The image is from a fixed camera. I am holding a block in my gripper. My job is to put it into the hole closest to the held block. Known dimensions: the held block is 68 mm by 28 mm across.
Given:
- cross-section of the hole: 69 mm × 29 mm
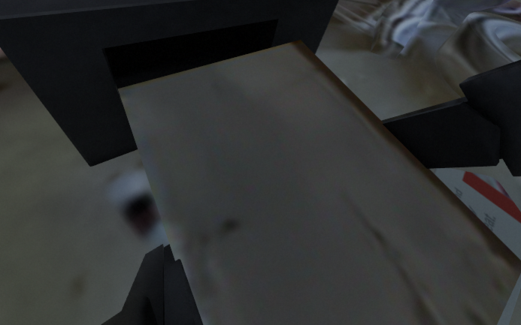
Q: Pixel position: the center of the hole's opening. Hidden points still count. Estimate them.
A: (206, 58)

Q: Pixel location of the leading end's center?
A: (225, 85)

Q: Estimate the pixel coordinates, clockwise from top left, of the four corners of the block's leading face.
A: (117, 88), (300, 39), (285, 83), (138, 138)

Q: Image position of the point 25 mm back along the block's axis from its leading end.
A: (257, 134)

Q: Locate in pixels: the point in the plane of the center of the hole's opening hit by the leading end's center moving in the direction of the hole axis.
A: (207, 57)

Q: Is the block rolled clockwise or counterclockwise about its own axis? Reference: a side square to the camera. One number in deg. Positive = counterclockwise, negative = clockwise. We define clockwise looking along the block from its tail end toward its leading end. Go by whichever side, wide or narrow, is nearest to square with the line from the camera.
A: -23

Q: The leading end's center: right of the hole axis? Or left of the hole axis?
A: Right

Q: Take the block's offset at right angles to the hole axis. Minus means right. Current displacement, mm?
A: -0.8 mm

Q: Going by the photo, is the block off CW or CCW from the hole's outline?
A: It's off 2° CCW.
